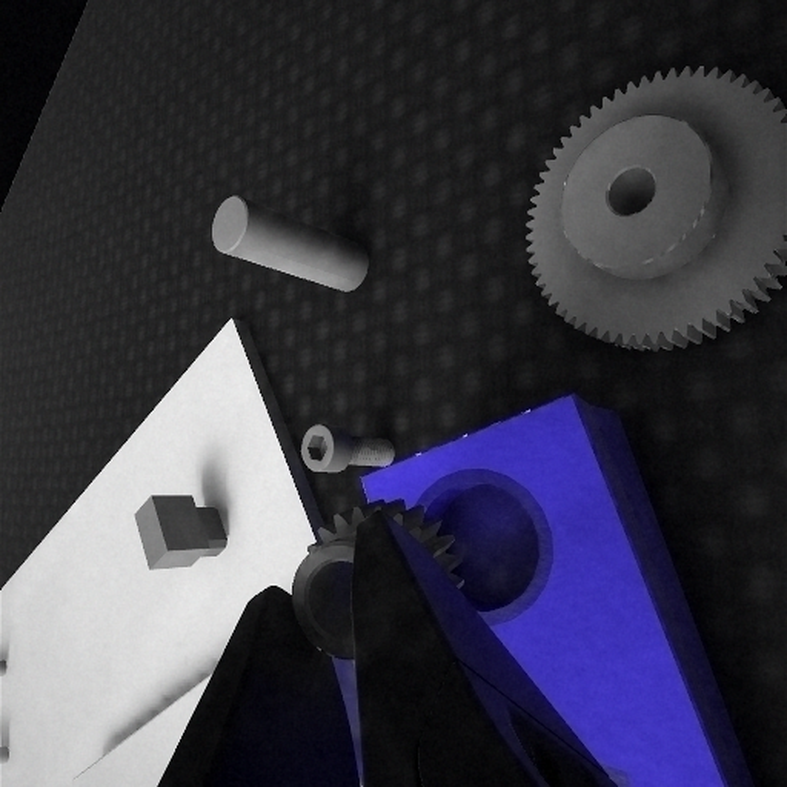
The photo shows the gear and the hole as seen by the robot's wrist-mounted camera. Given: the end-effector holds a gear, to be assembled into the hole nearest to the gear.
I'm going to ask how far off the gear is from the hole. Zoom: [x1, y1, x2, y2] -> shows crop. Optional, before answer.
[230, 380, 610, 760]
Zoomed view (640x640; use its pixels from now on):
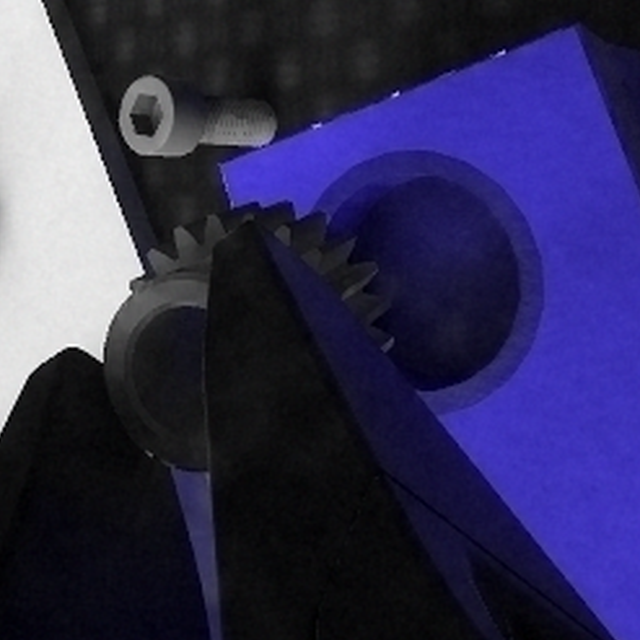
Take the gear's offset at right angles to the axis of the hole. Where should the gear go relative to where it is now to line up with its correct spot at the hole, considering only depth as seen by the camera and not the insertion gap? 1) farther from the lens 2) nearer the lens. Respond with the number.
2
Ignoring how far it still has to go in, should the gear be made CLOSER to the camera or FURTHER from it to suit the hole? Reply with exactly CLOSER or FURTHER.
CLOSER
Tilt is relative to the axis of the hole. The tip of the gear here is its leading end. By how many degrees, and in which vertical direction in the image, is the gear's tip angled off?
6.8° up
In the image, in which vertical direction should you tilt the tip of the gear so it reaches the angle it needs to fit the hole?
Down
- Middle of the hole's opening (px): (413, 280)
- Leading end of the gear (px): (277, 319)
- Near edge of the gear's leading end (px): (388, 293)
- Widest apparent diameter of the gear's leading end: 244 px
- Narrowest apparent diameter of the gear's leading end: 219 px
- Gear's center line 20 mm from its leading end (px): (191, 371)
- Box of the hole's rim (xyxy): [314, 173, 519, 390]
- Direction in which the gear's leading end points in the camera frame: [0.34, 0.03, 0.94]
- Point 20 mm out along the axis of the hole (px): (355, 293)
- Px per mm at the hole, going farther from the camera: 8.1
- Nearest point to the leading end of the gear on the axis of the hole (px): (311, 303)
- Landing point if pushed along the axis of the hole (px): (385, 293)
